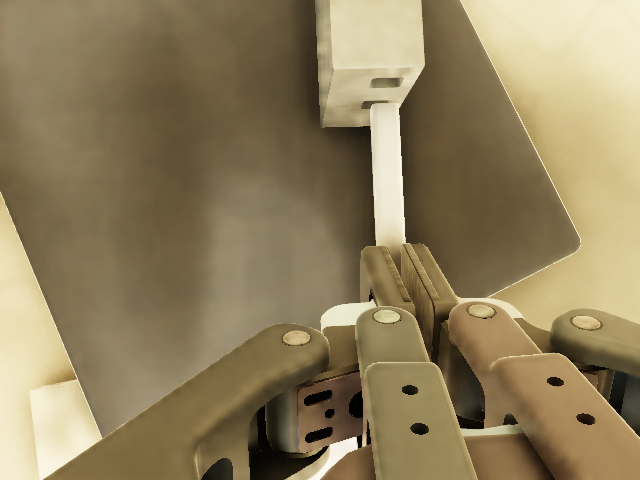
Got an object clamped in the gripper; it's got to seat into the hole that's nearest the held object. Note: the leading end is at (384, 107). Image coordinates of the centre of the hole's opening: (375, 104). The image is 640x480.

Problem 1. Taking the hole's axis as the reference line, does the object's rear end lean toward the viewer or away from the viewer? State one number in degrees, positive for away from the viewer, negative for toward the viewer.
0

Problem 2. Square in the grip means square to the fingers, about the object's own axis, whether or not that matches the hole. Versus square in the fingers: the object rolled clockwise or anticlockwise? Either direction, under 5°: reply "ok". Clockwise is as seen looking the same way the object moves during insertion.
ok
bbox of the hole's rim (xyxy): [359, 100, 392, 109]
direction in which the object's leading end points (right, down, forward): [-0.04, -1.00, 0.09]
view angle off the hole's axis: 74°
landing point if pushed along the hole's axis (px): (383, 104)
